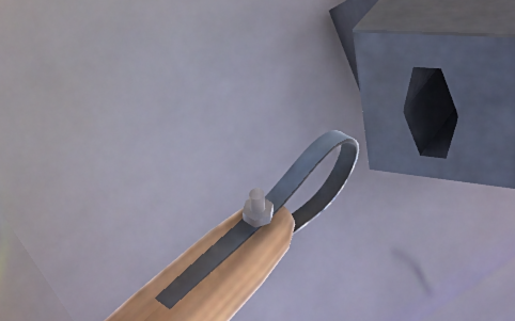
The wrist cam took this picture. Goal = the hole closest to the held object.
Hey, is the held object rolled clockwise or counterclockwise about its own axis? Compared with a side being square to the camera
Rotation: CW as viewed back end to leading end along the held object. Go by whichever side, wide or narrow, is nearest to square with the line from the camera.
counterclockwise
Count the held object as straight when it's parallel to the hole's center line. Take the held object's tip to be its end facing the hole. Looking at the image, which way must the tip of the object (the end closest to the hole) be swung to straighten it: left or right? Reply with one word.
left
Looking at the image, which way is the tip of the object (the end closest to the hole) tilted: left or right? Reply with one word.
right
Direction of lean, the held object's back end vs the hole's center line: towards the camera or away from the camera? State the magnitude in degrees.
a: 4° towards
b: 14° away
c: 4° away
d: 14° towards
b
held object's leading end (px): (351, 145)
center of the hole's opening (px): (430, 114)
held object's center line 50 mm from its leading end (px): (194, 297)
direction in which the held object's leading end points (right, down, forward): [0.71, -0.67, 0.23]
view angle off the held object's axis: 57°
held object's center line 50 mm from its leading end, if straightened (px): (232, 293)
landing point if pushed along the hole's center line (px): (394, 92)
